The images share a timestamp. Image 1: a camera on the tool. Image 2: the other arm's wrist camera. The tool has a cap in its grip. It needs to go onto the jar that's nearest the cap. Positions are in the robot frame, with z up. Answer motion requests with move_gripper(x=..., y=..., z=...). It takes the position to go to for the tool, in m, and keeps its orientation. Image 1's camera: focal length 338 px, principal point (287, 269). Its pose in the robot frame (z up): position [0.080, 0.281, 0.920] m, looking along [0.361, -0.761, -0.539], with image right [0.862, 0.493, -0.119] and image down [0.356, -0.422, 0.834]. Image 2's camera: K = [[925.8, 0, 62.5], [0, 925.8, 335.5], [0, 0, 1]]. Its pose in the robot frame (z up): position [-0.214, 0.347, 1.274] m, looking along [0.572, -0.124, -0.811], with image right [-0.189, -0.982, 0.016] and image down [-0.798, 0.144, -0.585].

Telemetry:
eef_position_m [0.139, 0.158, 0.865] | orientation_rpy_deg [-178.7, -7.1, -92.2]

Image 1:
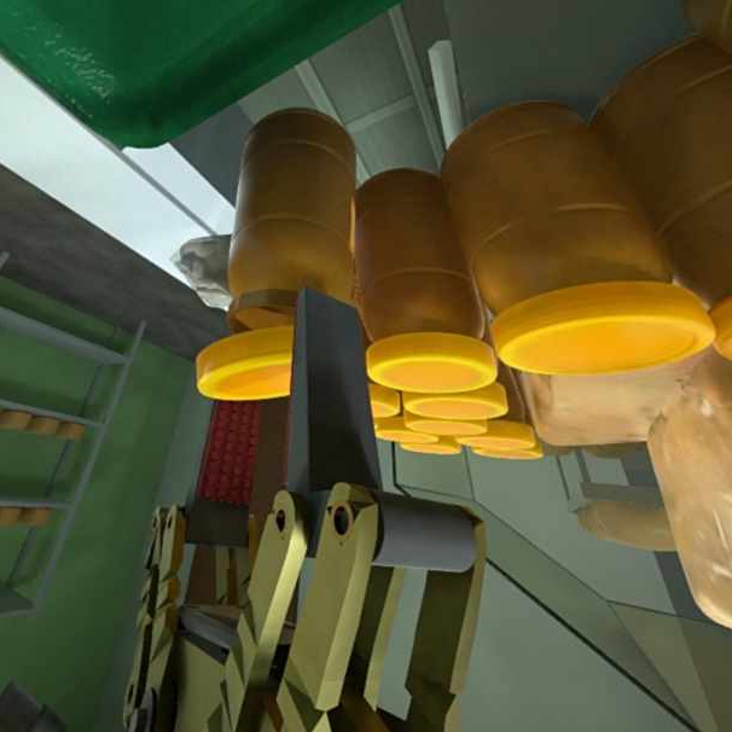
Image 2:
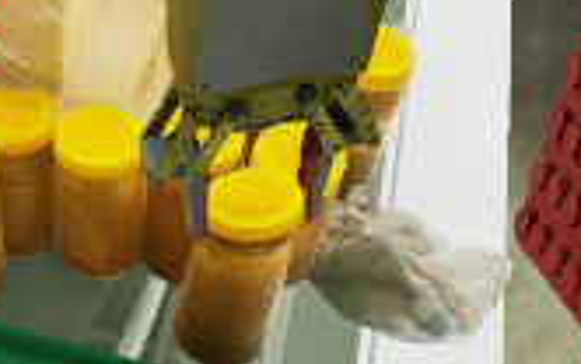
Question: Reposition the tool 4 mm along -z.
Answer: move_gripper(x=0.139, y=0.158, z=0.861)
